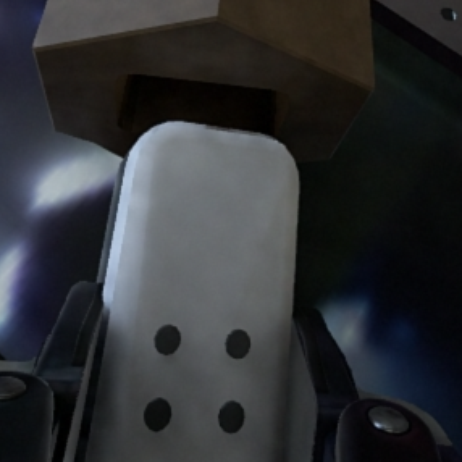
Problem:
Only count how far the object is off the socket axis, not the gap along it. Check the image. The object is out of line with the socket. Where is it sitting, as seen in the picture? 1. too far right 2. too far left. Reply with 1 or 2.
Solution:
1

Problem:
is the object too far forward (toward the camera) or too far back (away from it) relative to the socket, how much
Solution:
too far forward, 6.3 mm

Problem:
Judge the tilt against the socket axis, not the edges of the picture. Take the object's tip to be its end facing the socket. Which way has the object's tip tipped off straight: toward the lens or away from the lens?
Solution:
Toward the lens, by 11°.

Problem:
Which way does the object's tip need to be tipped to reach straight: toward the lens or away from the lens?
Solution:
Away from the lens, by 11°.
